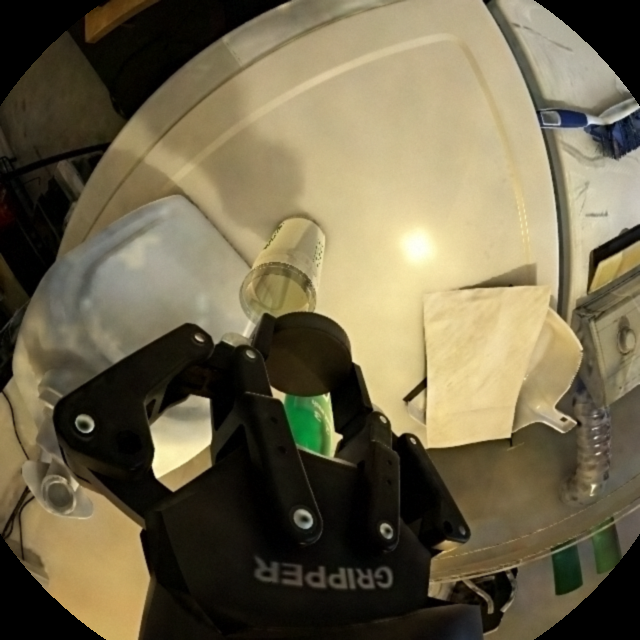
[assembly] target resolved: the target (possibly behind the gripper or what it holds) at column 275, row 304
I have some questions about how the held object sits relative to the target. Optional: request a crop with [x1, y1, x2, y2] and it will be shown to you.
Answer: [190, 220, 390, 420]
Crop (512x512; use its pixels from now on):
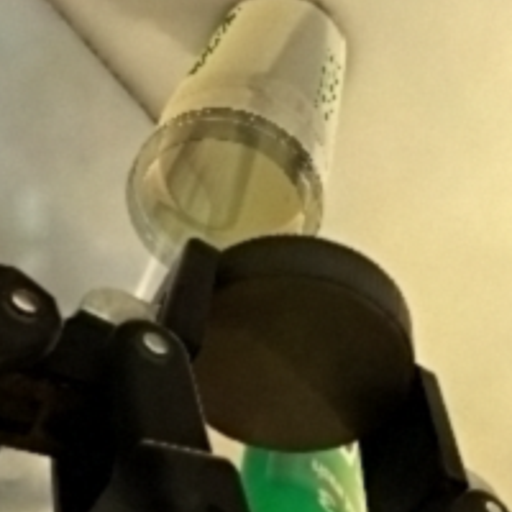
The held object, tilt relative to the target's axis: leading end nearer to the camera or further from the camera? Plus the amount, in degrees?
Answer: further, 5.2 deg
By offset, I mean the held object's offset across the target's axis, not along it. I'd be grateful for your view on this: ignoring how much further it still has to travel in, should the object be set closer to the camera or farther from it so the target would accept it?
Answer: closer
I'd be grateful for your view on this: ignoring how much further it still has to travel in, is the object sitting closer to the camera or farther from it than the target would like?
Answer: farther
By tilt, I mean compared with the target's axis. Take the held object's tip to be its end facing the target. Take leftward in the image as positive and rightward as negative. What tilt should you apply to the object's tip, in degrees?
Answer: -2.1°
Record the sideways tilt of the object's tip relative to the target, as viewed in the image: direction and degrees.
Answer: Left, 2.1°
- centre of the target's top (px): (219, 215)
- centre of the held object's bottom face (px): (293, 333)
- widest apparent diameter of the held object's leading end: 236 px
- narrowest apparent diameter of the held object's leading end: 181 px
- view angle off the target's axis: 37.0 deg
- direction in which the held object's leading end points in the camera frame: [0.01, -0.55, 0.83]
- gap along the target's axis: 1.92 cm
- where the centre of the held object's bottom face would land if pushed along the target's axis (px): (302, 277)
